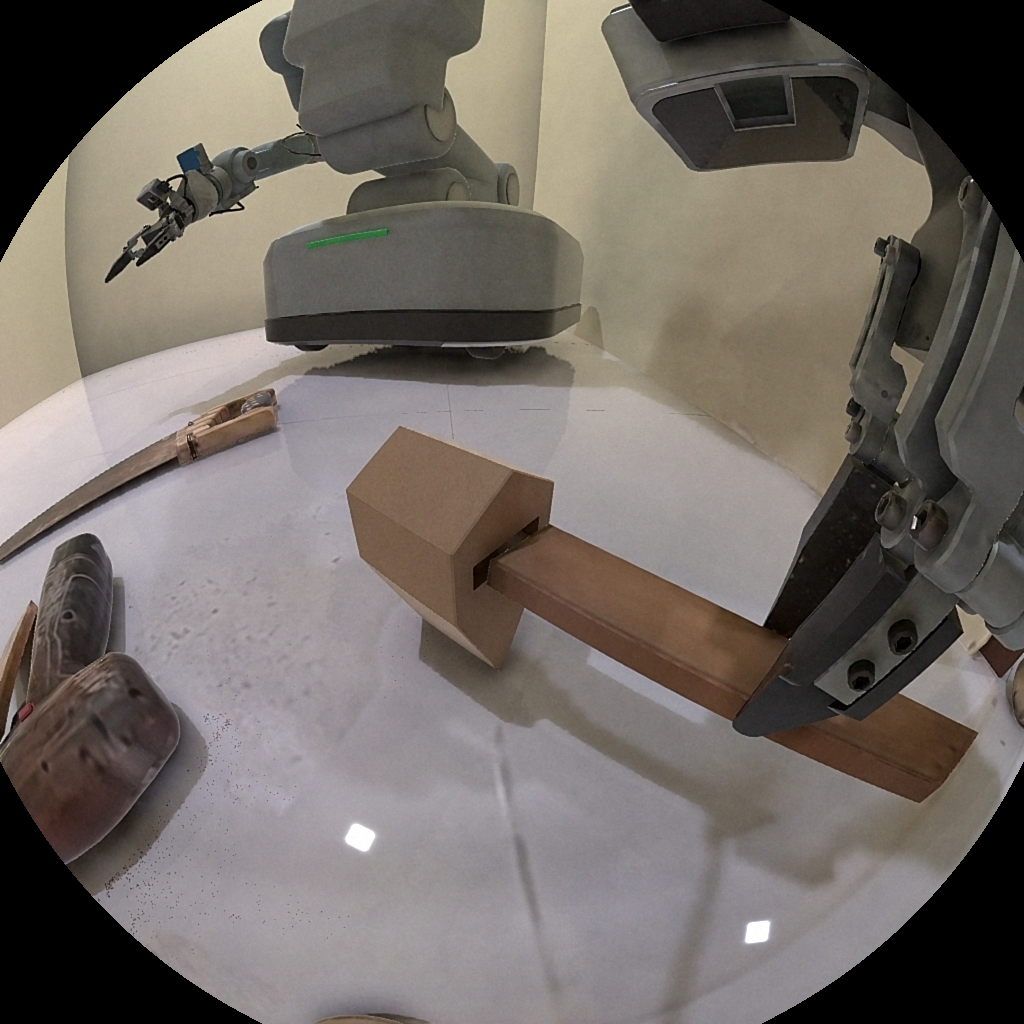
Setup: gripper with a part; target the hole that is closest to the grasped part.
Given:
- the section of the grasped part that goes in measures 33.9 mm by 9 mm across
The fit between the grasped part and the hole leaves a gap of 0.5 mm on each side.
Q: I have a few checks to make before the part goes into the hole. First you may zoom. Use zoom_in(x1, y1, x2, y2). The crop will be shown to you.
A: zoom_in(320, 310, 810, 800)
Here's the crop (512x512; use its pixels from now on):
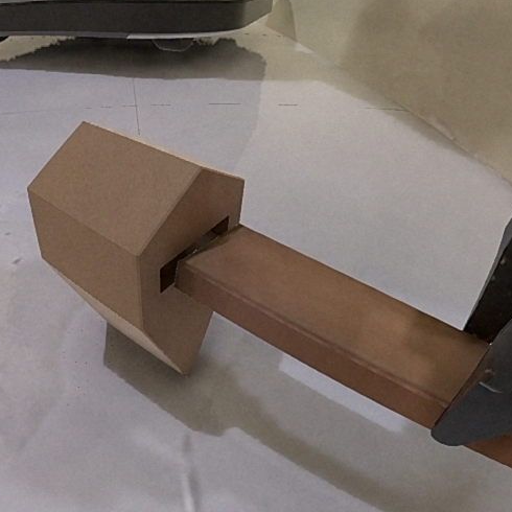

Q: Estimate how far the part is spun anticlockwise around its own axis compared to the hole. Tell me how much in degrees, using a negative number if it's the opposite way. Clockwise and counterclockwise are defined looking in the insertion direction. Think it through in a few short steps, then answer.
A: Across its leading end, its midline runs from [204, 263] to [209, 239]
Matched to the hole, that would run from [206, 262] to [208, 240]
So it's rolled about 9° clockwise
So: -9

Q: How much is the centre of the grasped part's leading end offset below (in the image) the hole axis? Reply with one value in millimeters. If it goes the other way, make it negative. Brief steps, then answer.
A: Leading end at [207, 251], hole at [197, 251]
Gap along the axis ≈ 2.8 mm
Pushed straight in, it lands at [199, 247]
Its miss has a component of 5.0 px toward the top of the picture
Scale that way ≈ 3.21 px/mm
Offset = 5.0 / 3.21 = 1.6 mm
So: -1.6

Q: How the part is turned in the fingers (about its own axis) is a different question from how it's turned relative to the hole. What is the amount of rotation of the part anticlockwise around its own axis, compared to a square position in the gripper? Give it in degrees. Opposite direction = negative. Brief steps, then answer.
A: Across its leading end, its midline runs from [204, 263] to [209, 239]
Square in the fingers, that would run from [206, 262] to [208, 240]
So it's rolled about 9° clockwise
So: -9

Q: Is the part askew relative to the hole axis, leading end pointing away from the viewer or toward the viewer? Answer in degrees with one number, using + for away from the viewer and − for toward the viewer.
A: 1

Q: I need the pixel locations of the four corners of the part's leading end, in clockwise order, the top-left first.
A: [173, 259], [238, 222], [233, 245], [169, 285]

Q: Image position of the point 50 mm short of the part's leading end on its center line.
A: [354, 328]

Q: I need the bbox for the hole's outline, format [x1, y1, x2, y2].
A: [159, 214, 229, 294]

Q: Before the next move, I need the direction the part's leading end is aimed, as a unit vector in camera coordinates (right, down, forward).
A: [-0.79, -0.38, 0.49]

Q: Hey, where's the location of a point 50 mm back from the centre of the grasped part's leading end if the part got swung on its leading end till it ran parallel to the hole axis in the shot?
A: [355, 325]

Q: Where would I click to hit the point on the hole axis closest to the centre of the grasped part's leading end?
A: [204, 255]
